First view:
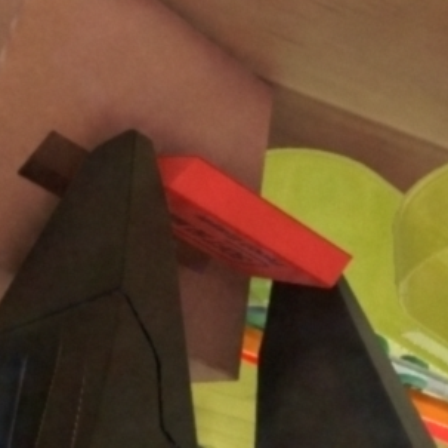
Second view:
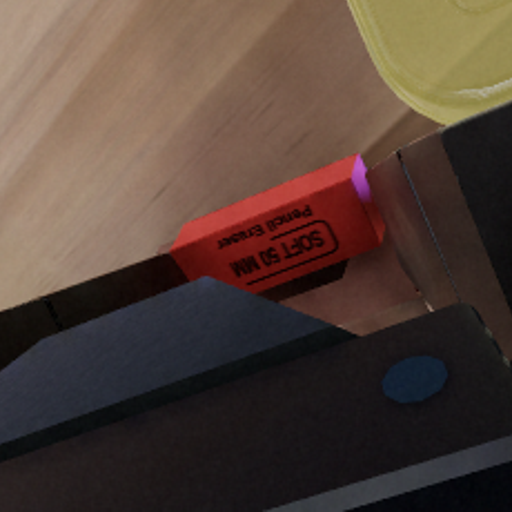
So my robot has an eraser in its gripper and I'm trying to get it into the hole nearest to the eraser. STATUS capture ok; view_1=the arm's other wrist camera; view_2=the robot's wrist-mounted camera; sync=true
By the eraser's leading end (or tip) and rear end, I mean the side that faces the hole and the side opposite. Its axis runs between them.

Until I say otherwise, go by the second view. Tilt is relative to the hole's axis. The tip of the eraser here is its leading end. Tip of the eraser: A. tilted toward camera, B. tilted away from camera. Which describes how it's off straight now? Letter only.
B

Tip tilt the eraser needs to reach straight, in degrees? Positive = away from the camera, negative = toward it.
-13°

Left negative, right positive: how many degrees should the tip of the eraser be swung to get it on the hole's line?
-3°

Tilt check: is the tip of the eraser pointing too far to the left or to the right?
right

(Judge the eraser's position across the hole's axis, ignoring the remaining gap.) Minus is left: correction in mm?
-11 mm

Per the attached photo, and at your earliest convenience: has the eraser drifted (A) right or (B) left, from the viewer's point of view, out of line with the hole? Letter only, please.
A

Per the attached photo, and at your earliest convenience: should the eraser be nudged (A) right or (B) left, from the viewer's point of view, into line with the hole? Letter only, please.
B
